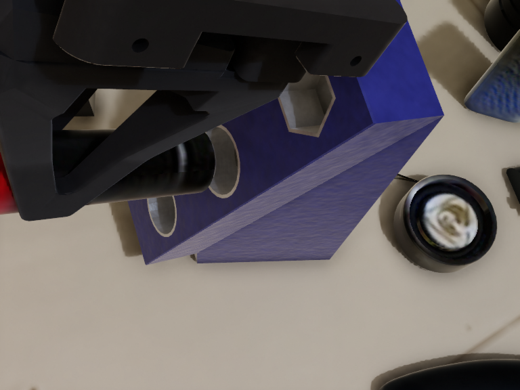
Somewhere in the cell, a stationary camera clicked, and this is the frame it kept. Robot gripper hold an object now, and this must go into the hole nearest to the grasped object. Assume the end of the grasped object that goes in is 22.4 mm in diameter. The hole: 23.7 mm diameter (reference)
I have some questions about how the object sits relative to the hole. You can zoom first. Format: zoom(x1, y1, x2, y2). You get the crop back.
zoom(10, 0, 280, 270)
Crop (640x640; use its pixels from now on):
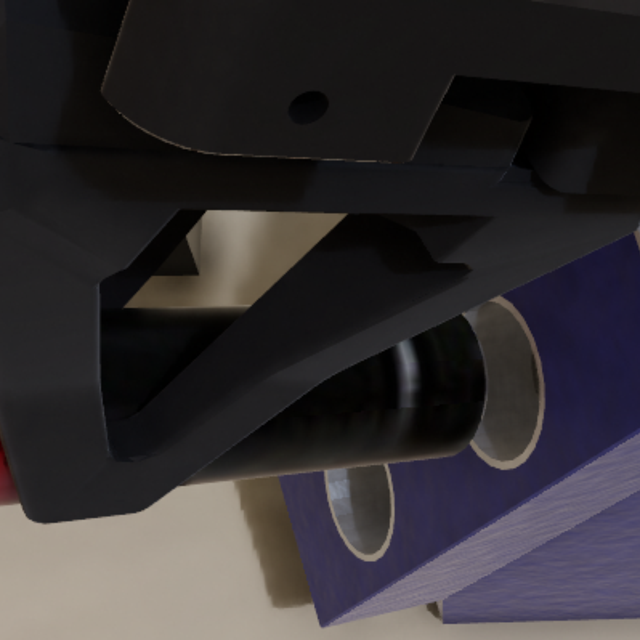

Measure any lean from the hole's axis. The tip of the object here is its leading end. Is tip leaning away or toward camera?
away

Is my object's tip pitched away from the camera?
Yes.

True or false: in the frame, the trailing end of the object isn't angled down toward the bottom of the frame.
True

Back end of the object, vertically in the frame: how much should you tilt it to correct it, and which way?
3°, down

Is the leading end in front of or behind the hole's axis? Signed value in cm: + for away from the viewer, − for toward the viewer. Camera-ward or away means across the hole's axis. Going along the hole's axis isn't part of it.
-0.09

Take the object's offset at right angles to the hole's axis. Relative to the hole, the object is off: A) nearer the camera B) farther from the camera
A

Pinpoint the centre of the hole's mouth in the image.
(494,381)

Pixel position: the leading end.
(448,378)

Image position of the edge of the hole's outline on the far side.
(453,387)

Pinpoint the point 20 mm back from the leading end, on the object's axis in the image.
(326,387)

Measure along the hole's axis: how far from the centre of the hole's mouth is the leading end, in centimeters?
0.81 cm

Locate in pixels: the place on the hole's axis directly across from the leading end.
(446,388)

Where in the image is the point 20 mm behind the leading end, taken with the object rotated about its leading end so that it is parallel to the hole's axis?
(321,396)
